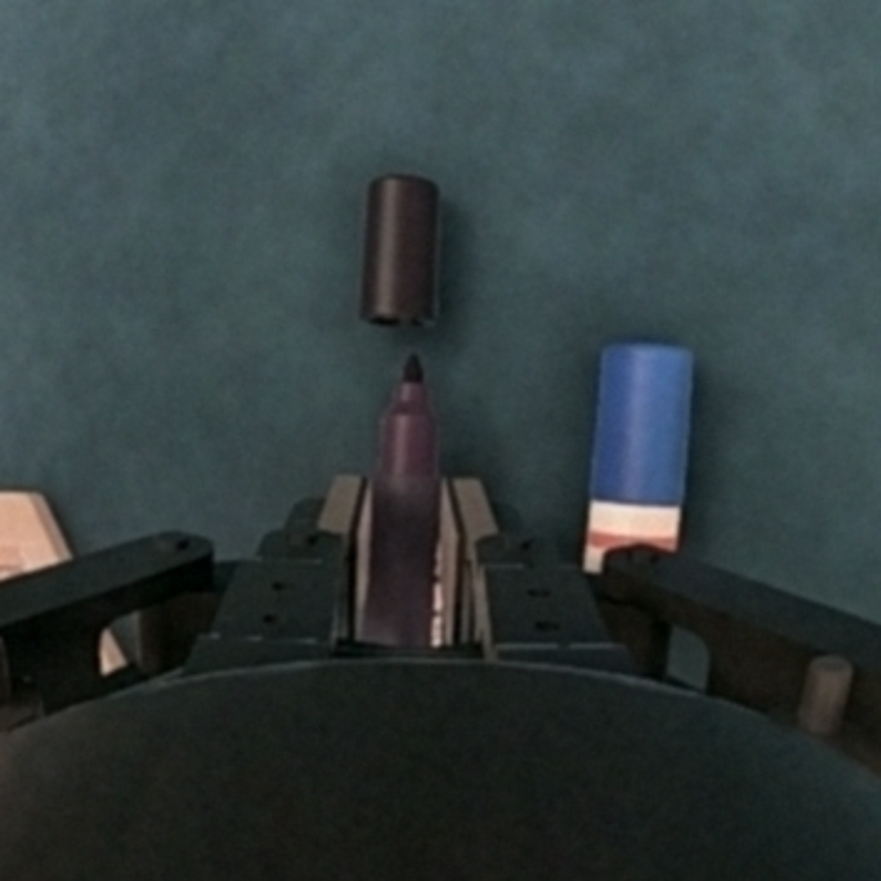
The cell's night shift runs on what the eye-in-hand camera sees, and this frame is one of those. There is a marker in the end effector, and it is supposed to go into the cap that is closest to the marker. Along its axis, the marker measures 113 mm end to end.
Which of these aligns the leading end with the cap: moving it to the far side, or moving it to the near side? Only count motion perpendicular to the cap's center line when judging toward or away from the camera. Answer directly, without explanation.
Far side
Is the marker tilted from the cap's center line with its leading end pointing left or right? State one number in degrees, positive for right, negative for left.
0
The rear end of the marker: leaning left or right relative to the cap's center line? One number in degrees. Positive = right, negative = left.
0
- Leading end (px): (413, 354)
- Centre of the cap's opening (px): (397, 322)
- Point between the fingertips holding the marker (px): (405, 538)
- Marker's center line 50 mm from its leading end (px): (401, 595)
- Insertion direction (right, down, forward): [0.06, -0.98, 0.20]
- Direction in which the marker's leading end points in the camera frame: [0.06, -0.96, 0.27]
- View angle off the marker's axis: 79°
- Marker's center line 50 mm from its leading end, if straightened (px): (400, 593)
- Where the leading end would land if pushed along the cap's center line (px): (415, 314)
